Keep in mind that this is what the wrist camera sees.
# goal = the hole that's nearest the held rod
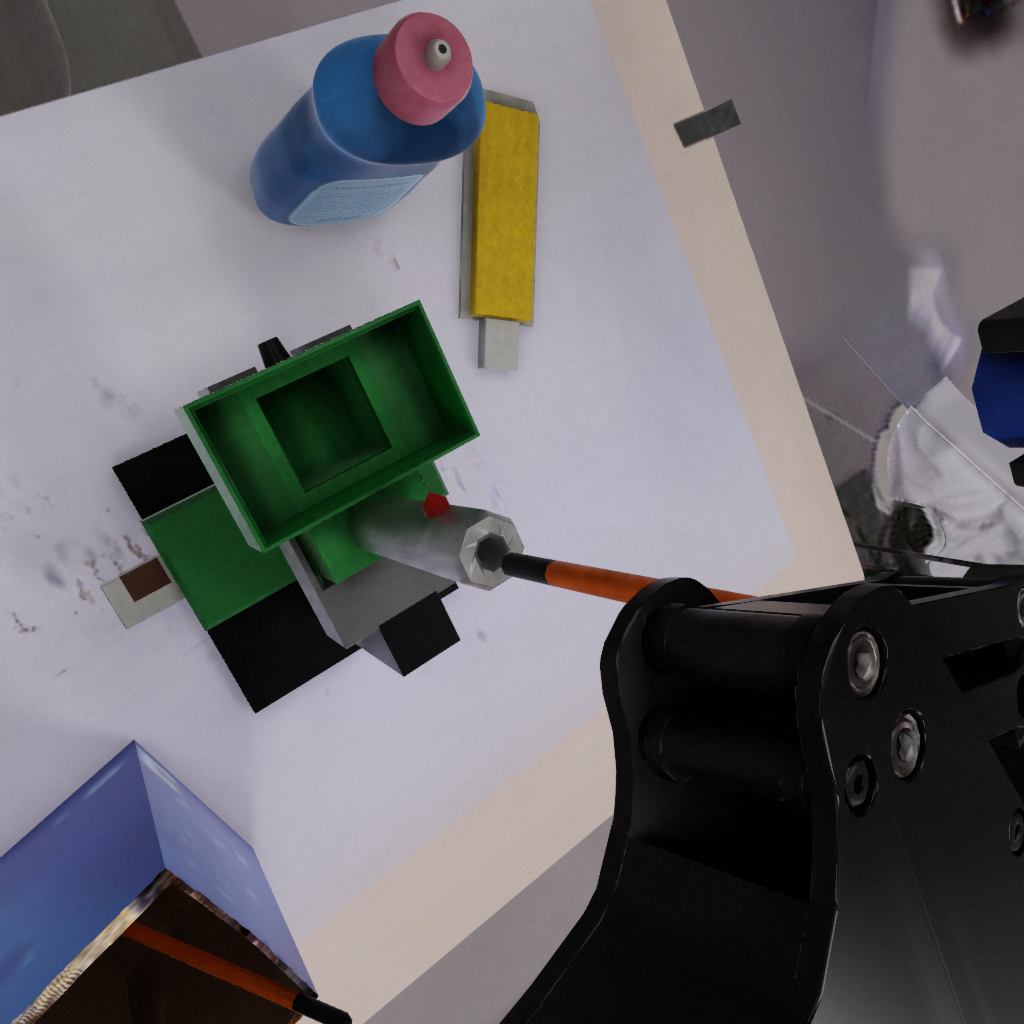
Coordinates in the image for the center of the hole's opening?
(492, 552)
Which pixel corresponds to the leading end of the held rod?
(506, 563)
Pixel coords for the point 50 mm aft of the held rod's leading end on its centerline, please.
(604, 583)
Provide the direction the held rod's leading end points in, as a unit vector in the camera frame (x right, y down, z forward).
[-0.50, -0.05, 0.87]
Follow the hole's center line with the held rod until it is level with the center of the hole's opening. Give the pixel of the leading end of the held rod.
(498, 561)
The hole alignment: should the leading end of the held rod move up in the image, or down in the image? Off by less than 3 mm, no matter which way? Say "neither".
neither
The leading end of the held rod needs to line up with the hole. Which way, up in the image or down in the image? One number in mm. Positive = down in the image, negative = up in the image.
-2
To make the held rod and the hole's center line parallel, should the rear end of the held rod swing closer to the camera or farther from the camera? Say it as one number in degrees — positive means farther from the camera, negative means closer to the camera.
-2
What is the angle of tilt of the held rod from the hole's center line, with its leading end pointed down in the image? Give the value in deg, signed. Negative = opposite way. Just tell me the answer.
1
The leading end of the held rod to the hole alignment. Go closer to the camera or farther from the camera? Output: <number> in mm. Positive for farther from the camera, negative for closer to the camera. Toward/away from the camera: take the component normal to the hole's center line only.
-3
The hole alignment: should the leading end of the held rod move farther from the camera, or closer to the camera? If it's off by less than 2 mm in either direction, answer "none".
Closer
